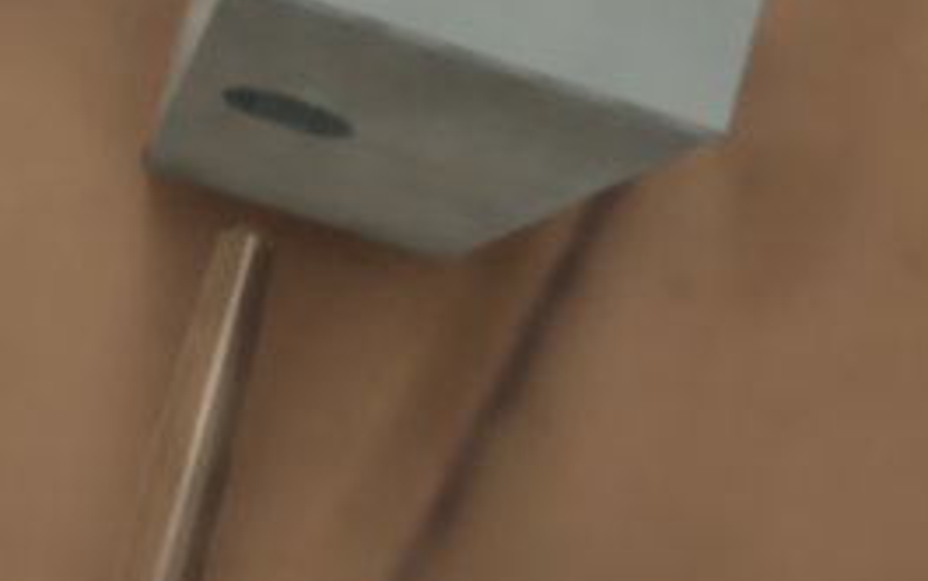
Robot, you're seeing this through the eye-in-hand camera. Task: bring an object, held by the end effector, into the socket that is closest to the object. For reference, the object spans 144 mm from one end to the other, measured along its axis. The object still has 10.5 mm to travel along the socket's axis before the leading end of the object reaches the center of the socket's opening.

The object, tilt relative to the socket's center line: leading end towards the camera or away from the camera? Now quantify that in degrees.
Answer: 0°

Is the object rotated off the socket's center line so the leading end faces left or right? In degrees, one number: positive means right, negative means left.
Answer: -1

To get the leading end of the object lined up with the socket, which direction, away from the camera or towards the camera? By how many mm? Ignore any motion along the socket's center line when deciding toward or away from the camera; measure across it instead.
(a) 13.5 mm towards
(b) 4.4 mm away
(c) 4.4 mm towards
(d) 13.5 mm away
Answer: c

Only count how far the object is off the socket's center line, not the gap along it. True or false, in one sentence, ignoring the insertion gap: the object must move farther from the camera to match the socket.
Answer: False, it must not move farther from the camera.
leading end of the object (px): (253, 227)
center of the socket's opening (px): (290, 113)
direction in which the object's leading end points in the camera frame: [0.25, -0.96, 0.09]
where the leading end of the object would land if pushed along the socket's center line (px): (284, 122)
